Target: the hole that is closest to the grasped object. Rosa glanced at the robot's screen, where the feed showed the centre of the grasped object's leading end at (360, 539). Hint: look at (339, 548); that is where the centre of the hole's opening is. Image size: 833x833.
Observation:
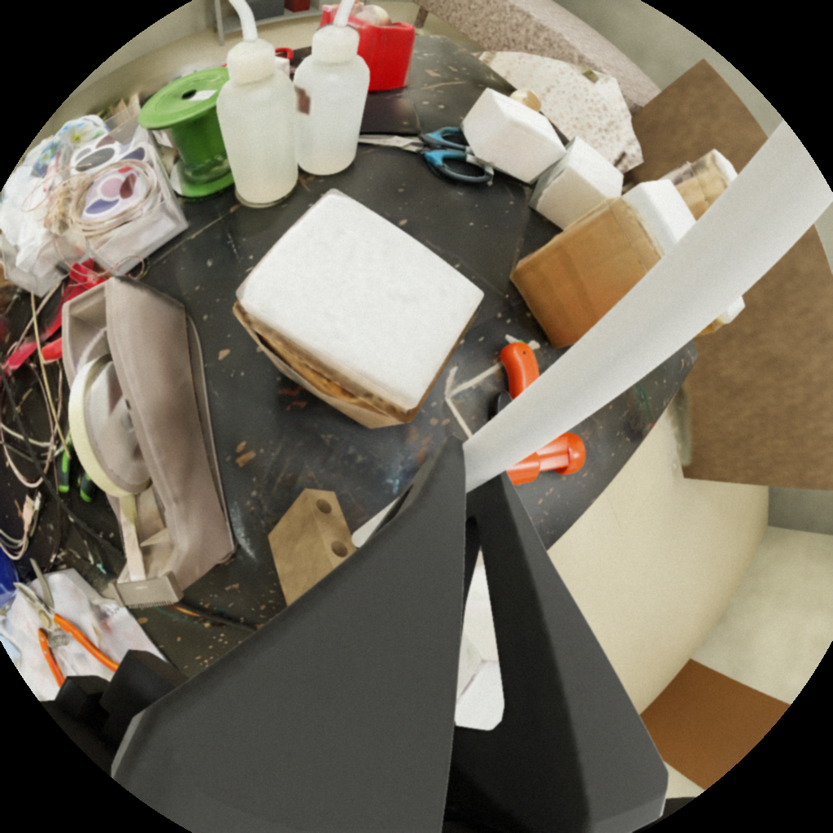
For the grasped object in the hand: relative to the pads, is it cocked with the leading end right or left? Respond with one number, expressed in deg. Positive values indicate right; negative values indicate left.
0
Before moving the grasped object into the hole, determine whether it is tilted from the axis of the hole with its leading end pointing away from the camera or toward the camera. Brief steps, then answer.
If it were straight, the grasped object would be seen about 49° from end-on
It's seen about 15° from end-on
Its back end leans 49 - 15 = 34° toward the camera, so its leading end points away from the camera
=> Away
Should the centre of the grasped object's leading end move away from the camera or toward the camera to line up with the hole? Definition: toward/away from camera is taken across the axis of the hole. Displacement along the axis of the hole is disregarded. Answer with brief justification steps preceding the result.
Leading end at (360, 539), hole at (339, 548)
Gap along the axis ≈ 10.4 mm
Pushed straight in, it lands at (350, 547)
Its miss has a component of 8.8 px away from the camera
Scale that way ≈ 1.17 px/mm
Offset = 8.8 / 1.17 = 7.5 mm
=> Toward
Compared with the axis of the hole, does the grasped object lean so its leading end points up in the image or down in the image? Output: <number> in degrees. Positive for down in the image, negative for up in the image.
-2
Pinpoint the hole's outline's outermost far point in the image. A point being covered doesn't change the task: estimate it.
(344, 544)
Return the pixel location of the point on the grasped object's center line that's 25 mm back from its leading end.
(370, 532)
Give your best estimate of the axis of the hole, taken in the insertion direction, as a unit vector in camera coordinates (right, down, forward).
[-0.64, 0.69, 0.32]
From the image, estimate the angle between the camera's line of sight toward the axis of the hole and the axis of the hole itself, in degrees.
45
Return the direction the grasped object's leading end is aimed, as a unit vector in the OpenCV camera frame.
[-0.37, 0.47, 0.80]
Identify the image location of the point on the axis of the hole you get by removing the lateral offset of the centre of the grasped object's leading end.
(349, 540)
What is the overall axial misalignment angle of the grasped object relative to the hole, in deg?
35
